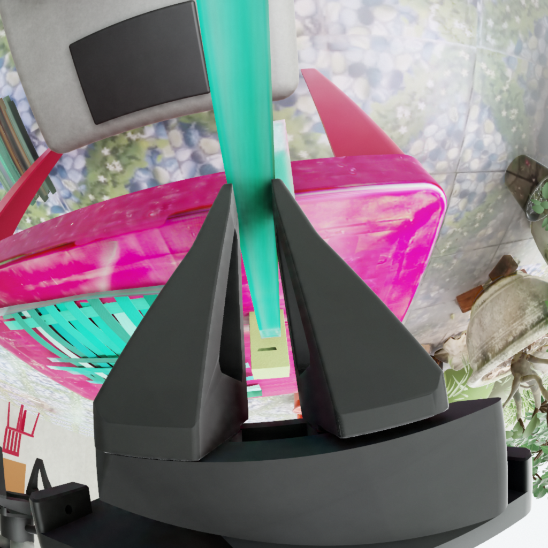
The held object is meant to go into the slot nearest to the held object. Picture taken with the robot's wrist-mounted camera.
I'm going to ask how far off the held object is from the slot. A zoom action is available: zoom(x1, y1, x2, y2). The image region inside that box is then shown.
zoom(230, 270, 330, 370)
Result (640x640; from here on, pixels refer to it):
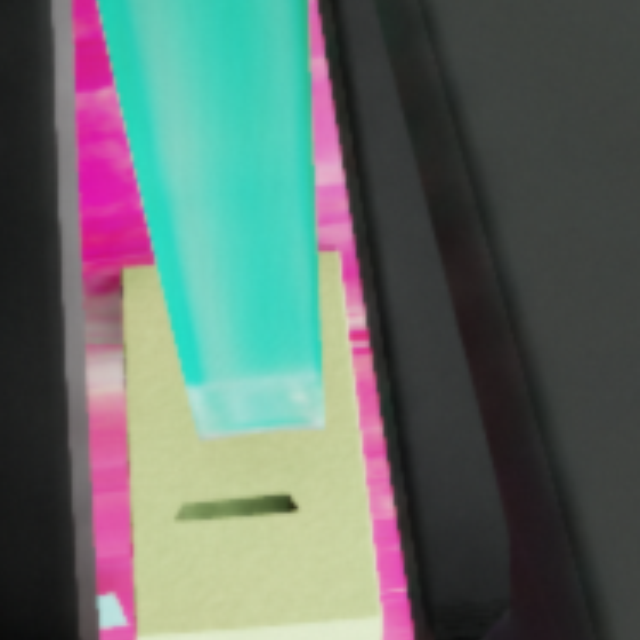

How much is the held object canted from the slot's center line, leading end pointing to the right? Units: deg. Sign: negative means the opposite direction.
1

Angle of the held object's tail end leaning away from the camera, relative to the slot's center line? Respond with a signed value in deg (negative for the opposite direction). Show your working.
Leading end at (261, 433)
50 mm back along its center line: (241, 269)
If it were straight, that would be at (243, 199)
The difference has a component of 65.3 px nearer to the camera
At about 8.45 px/mm, that's 65.3 / 8.45 = 7.7 mm
Its tail end leans asin(7.7 / 50) = 9° that way, so its leading end points further from the camera
Answer: -9

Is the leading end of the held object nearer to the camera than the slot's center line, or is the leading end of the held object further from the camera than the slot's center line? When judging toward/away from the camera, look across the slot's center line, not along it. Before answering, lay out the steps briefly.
Leading end at (261, 433), slot at (236, 507)
Gap along the axis ≈ 33.2 mm
Pushed straight in, it lands at (270, 544)
Its miss has a component of 39.9 px nearer to the camera
Scale that way ≈ 6.49 px/mm
Offset = 39.9 / 6.49 = 6.1 mm
Answer: Nearer

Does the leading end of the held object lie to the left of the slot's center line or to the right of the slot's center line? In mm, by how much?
Right, 4.3 mm

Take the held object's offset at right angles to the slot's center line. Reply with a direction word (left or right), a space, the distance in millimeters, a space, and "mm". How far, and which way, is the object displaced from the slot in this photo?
right 4.3 mm

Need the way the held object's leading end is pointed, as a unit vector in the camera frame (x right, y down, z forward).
[0.03, 0.52, 0.85]

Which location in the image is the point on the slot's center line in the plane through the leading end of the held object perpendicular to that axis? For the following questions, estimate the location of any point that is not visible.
(223, 393)
